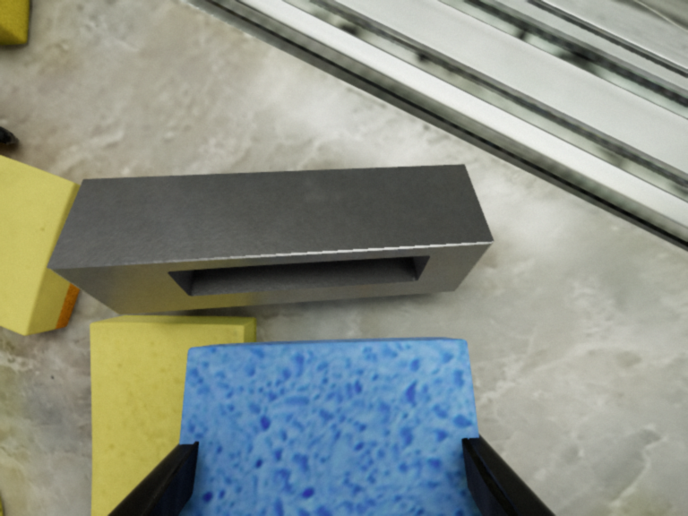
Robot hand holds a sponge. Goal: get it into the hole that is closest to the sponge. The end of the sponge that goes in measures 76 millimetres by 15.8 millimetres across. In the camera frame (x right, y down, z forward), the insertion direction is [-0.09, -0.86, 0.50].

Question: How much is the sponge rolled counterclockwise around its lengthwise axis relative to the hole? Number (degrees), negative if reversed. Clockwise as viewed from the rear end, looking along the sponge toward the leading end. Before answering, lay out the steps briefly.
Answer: Across its leading end, its midline runs from (198, 343) to (456, 335)
Matched to the hole, that would run from (197, 343) to (455, 335)
So it's rolled about 1° counterclockwise
Final answer: +1

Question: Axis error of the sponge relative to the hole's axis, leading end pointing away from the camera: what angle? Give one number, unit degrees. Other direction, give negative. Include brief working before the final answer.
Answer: If it were straight, the sponge would be seen about 73° from end-on
It's seen about 89° from end-on
Its rear end leans 89 - 73 = 16° away from the camera, so its leading end points towards the camera
Final answer: -16

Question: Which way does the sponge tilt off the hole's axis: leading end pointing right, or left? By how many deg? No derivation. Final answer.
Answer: 2° right

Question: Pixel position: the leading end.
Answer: (329, 339)

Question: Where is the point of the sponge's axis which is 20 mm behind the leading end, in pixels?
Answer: (331, 413)

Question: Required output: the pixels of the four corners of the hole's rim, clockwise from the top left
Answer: (165, 271), (431, 255), (417, 281), (188, 296)

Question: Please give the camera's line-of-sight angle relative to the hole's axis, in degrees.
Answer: 62

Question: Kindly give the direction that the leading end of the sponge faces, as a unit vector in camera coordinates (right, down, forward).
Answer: [-0.03, -0.97, 0.25]

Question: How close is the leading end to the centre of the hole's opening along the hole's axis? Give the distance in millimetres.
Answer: 20.3 mm

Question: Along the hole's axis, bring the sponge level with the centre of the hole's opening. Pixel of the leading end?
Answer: (325, 277)
